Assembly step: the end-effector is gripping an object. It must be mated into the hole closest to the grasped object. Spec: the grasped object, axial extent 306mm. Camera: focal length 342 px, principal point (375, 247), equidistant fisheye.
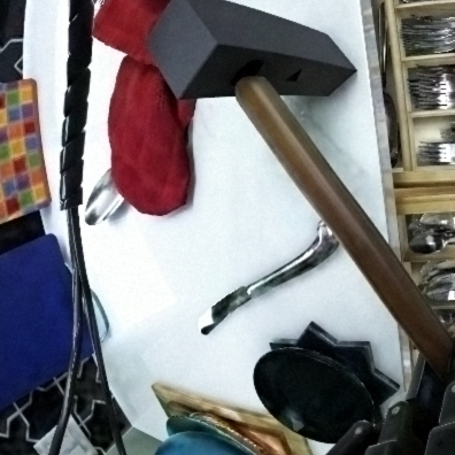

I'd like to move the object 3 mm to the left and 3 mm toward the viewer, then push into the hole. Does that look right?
Not yet. That move goes the wrong way. Move the object 3 mm to the right and 3 mm toward the viewer. Then push it straight in.
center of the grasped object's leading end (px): (246, 82)
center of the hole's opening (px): (246, 73)
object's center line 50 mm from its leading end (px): (307, 167)
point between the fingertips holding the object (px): (450, 356)
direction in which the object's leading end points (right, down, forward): [-0.58, -0.80, -0.16]
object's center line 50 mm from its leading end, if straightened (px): (307, 166)
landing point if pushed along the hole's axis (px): (243, 78)
